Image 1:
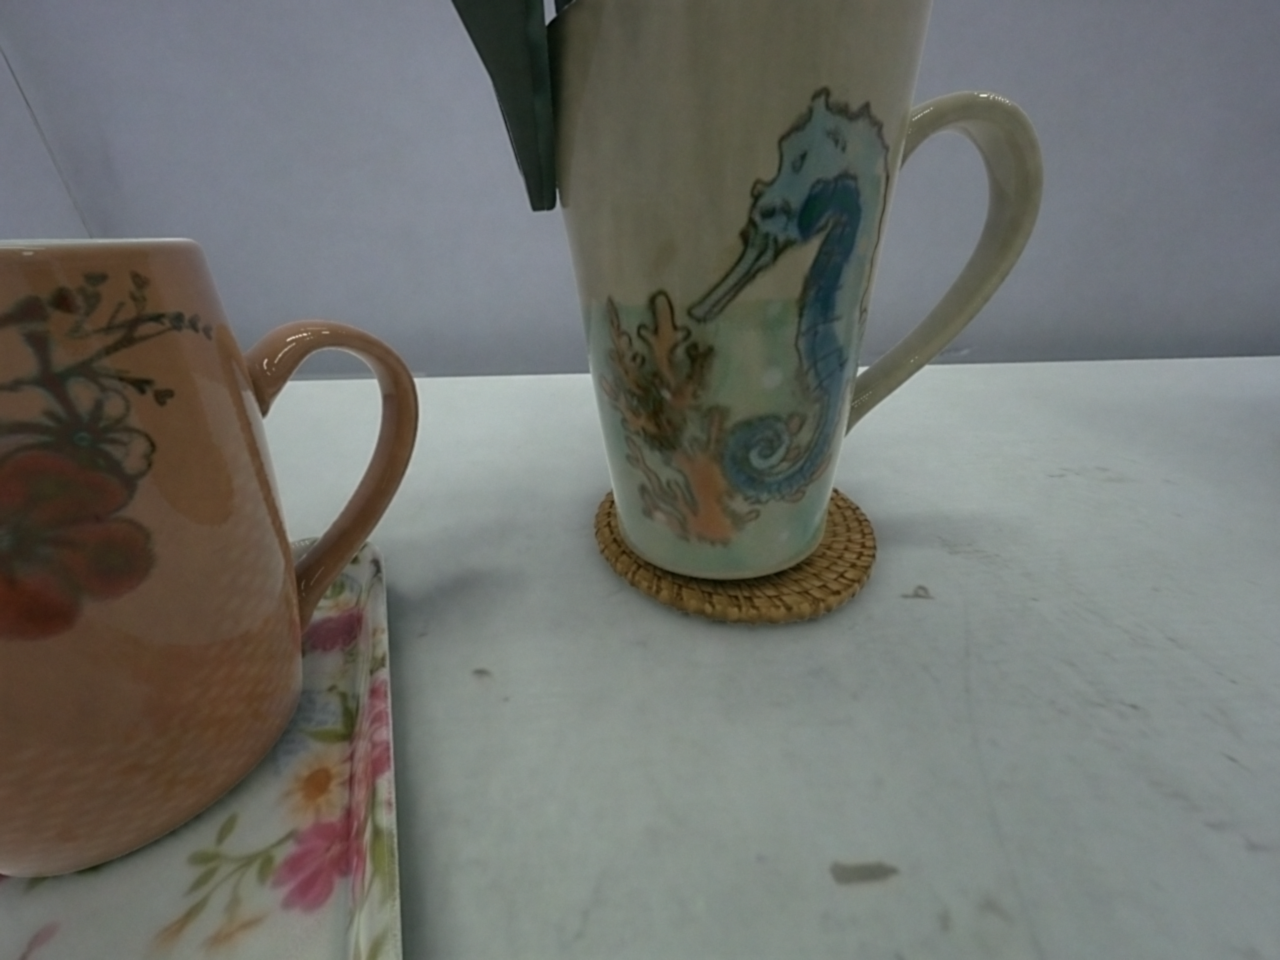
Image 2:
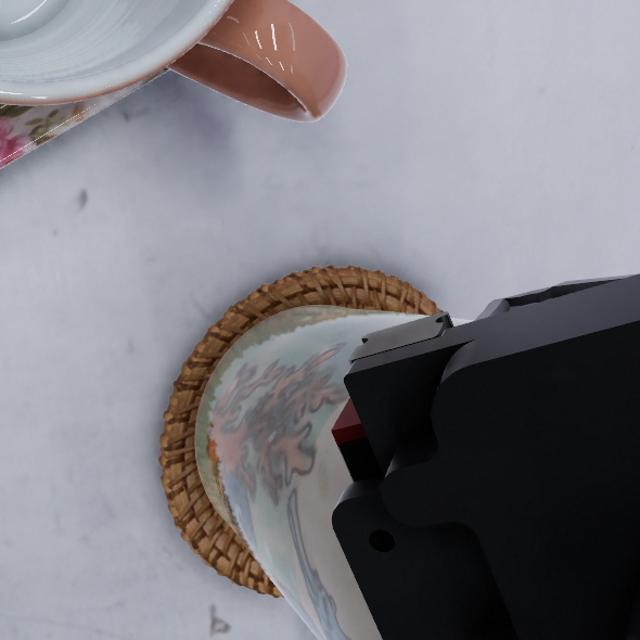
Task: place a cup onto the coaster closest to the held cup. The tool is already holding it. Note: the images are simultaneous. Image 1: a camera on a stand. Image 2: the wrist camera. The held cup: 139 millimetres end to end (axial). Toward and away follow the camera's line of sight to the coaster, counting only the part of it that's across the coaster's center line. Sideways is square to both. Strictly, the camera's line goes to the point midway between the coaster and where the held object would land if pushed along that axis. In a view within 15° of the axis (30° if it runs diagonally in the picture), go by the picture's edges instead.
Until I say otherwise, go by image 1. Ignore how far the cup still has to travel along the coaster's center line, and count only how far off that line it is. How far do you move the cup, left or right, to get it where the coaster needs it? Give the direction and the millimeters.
5.8 mm right

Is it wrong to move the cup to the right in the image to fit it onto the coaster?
No

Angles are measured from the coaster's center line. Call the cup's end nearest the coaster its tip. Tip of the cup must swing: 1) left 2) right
1

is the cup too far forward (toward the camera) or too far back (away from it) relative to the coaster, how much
too far forward, 9.8 mm

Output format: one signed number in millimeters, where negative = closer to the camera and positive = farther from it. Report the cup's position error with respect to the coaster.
-9.8

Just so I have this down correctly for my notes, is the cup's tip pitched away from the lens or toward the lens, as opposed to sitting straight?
Toward

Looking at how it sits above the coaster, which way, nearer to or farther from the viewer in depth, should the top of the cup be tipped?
Toward the viewer
